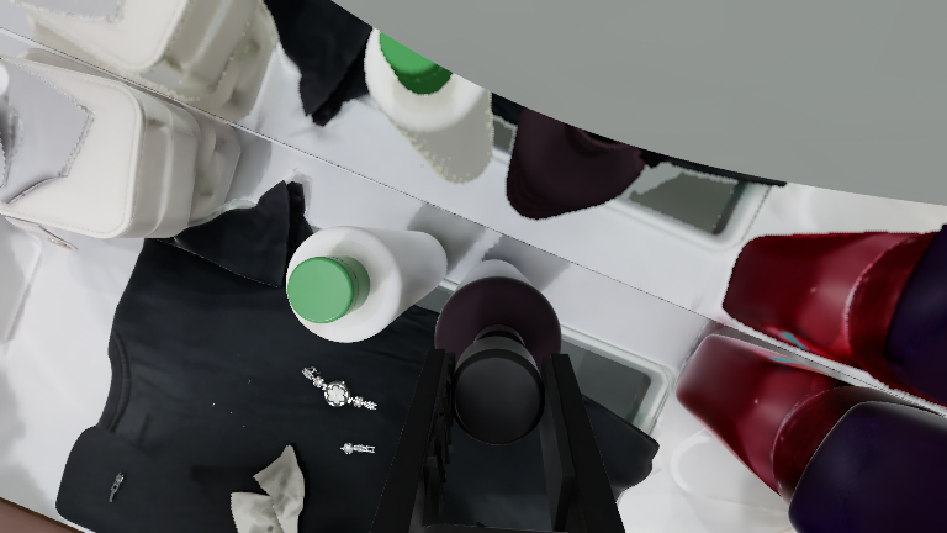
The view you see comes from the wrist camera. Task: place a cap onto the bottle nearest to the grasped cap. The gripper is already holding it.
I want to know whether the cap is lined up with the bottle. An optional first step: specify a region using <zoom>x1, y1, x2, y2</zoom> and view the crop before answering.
<zoom>430, 280, 580, 430</zoom>
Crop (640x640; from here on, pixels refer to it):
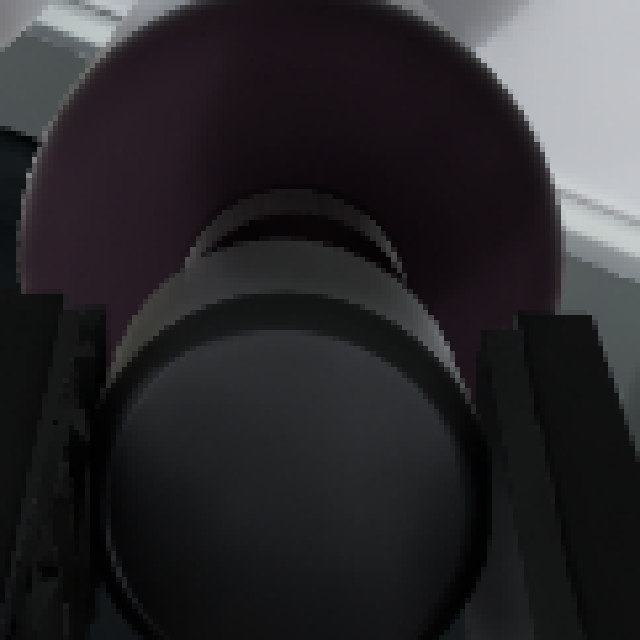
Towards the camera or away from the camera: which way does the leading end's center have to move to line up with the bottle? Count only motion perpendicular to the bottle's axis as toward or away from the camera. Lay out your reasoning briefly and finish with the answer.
Leading end at x=283, y=413, bottle at x=295, y=331
Gap along the axis ≈ 18.9 mm
Pushed straight on, it lands at x=280, y=345
Its miss has a component of 13.7 px away from the camera
Scale that way ≈ 8.99 px/mm
Offset = 13.7 / 8.99 = 1.5 mm
=> Towards
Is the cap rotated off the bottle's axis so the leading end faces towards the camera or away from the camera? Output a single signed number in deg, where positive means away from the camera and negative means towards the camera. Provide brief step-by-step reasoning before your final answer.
Leading end at x=283, y=413
20 mm back along its center line: x=285, y=492
If it were straight, that would be at x=286, y=507
The difference has a component of 14.7 px towards the camera
At about 11.67 px/mm, that's 14.7 / 11.67 = 1.3 mm
Its rear end leans asin(1.3 / 20) = 4° that way, so its leading end points away from the camera
=> 4
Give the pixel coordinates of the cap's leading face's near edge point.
x=273, y=237
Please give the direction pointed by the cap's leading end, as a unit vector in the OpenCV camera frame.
[0.05, -0.02, 1.00]
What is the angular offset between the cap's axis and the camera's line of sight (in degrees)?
18 deg
